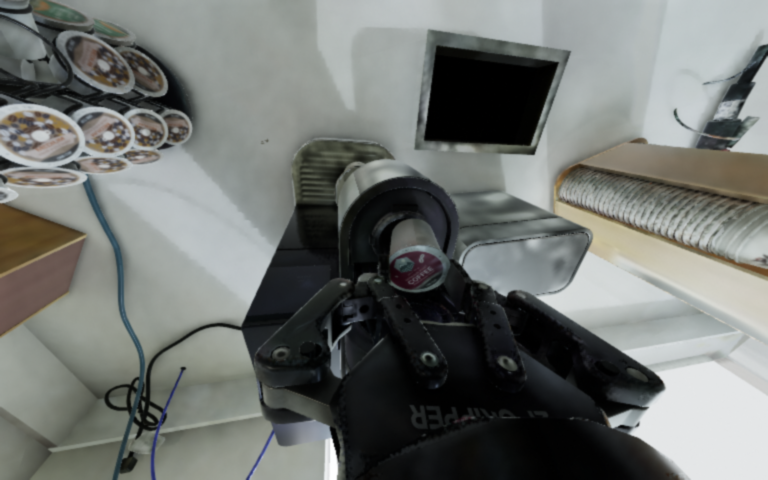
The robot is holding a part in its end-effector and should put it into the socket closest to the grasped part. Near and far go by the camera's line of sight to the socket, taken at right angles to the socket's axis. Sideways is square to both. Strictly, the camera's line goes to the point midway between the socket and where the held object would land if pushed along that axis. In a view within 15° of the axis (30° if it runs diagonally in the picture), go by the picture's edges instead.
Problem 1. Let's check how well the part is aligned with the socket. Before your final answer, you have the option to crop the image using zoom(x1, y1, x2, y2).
zoom(350, 160, 470, 280)
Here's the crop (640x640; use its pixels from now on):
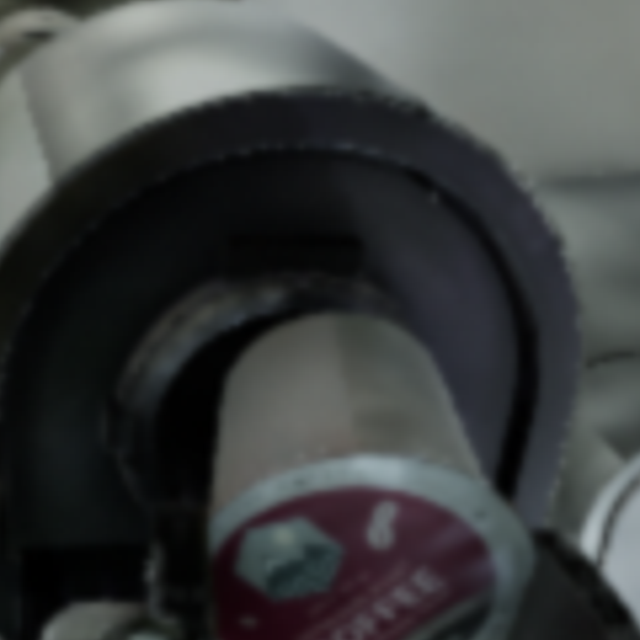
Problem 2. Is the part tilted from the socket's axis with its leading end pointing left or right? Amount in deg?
right, 14°
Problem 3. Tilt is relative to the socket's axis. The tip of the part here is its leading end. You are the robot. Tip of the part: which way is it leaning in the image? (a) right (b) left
a
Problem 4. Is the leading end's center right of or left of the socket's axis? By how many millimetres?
right, 9.8 mm
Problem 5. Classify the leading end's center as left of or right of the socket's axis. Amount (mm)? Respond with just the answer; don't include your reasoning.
right, 9.8 mm
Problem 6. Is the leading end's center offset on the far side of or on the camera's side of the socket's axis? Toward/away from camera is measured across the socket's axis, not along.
camera's side
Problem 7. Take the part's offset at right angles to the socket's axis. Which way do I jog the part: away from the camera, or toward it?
away
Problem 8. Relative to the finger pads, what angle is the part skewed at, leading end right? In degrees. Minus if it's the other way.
0
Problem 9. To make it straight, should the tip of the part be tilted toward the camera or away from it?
The tip should be tilted 2° away from the camera.
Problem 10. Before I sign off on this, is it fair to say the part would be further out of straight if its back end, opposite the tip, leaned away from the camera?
Yes
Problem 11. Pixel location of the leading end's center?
(331, 402)
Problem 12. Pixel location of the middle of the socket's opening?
(281, 431)
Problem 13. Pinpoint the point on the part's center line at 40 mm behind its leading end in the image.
(354, 568)
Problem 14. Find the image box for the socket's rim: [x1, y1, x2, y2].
[155, 310, 405, 538]
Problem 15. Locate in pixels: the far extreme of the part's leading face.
(374, 476)
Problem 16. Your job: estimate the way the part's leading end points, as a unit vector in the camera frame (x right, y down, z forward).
[0.02, -0.61, 0.79]
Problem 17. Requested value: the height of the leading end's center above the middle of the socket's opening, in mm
5.7 mm
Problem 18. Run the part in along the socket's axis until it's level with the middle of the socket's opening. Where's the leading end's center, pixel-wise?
(321, 387)
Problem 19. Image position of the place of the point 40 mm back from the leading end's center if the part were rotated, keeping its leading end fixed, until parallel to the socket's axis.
(414, 531)
